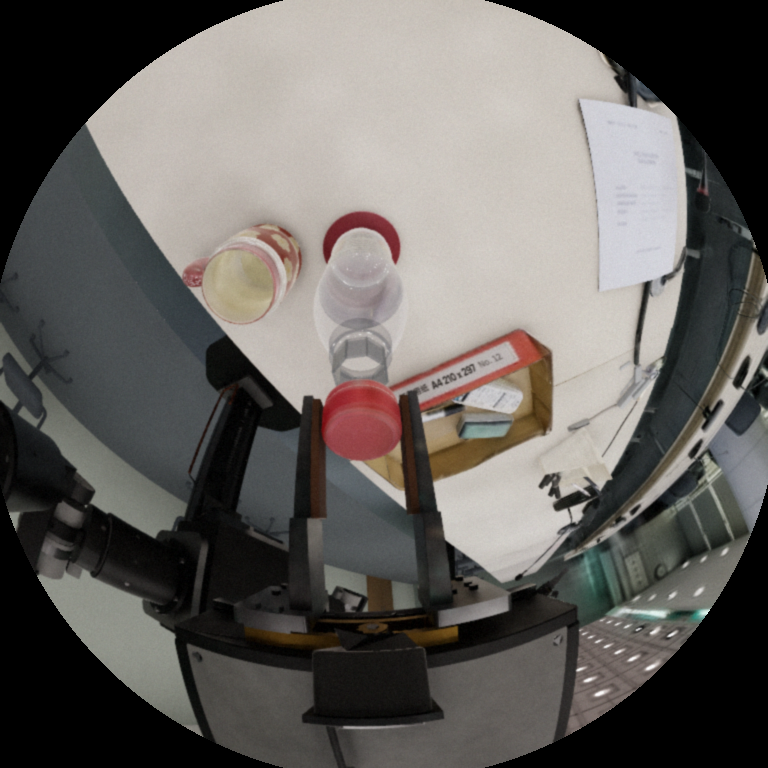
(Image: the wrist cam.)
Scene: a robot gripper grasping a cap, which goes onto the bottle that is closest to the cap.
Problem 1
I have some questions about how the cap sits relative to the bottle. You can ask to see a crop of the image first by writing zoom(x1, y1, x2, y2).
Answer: zoom(280, 300, 440, 460)
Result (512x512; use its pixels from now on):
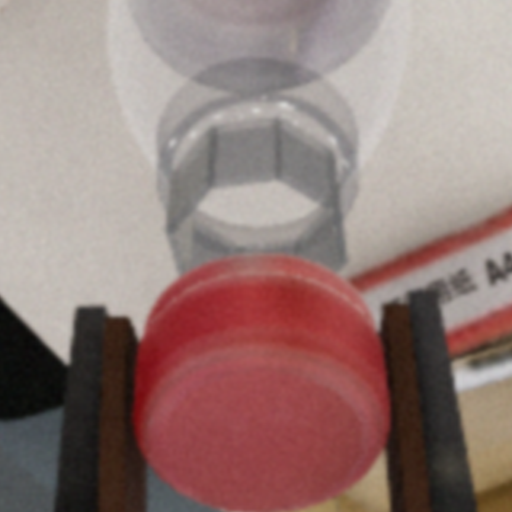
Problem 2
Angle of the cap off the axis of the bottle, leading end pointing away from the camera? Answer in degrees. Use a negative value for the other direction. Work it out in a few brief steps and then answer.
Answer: Leading end at (260, 347)
10 mm back along its center line: (261, 398)
If it were straight, that would be at (260, 404)
The difference has a component of 5.5 px toward the camera
At about 5.01 px/mm, that's 5.5 / 5.01 = 1.1 mm
Its tail end leans asin(1.1 / 10) = 6° that way, so its leading end points away from the camera
Final answer: 6
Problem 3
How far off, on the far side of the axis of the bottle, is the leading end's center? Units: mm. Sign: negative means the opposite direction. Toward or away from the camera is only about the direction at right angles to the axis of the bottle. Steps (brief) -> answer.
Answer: Leading end at (260, 347), bottle at (257, 247)
Gap along the axis ≈ 15.0 mm
Pushed straight on, it lands at (259, 272)
Its miss has a component of 25.6 px away from the camera
Scale that way ≈ 5.17 px/mm
Offset = 25.6 / 5.17 = 5.0 mm
Final answer: 5.0
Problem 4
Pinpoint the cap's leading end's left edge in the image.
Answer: (143, 348)
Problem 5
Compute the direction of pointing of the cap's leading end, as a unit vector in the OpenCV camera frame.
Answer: [-0.08, -0.58, 0.81]
